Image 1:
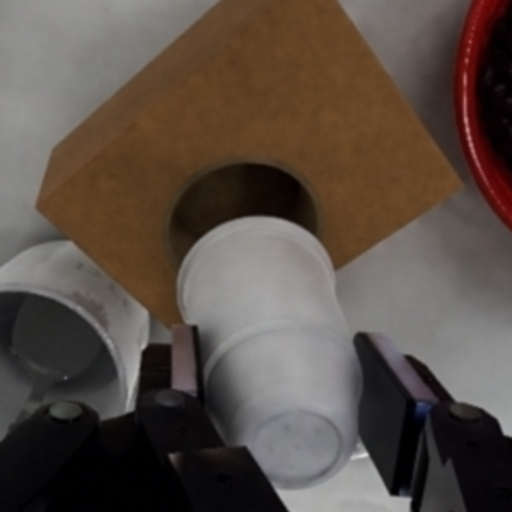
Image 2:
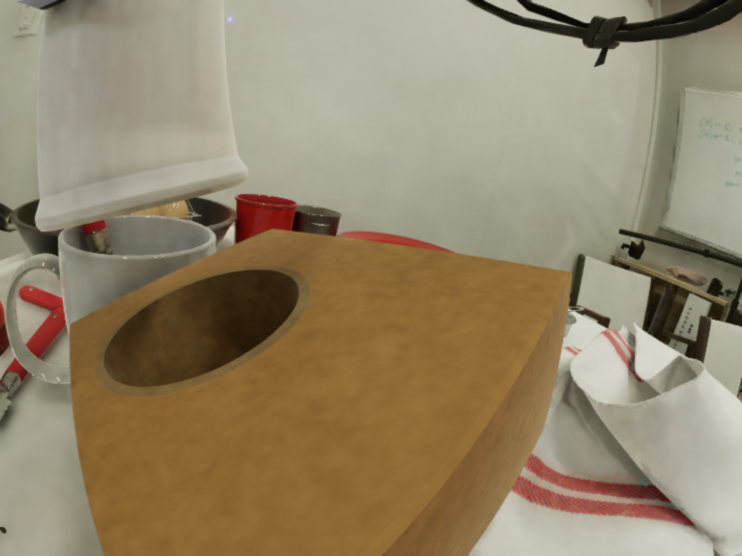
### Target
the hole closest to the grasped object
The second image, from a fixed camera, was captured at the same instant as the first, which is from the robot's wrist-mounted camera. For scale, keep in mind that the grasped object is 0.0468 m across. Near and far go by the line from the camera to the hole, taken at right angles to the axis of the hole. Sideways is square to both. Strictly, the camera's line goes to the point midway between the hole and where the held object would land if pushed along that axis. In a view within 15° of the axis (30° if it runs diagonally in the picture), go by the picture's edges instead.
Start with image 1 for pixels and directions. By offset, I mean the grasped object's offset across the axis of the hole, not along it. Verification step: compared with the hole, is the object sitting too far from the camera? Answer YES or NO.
YES

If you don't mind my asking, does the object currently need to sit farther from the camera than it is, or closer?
closer

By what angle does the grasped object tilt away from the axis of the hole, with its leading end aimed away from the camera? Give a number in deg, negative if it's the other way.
7
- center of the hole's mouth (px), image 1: (242, 231)
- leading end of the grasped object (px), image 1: (254, 287)
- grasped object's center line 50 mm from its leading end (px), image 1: (279, 385)
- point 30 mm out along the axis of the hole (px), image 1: (254, 281)
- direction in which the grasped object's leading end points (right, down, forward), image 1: [0.02, -0.44, 0.90]
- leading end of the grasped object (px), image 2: (142, 199)
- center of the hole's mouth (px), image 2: (196, 315)
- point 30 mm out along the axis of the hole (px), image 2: (153, 187)
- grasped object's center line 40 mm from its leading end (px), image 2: (132, 16)
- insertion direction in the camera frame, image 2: [0.15, 0.90, 0.41]
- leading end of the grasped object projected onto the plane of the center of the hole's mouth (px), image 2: (184, 319)
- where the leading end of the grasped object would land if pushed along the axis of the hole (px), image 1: (243, 239)

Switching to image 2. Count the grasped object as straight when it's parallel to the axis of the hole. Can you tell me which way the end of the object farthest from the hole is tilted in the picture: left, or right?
Right

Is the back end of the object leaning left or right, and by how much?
Right, 7°
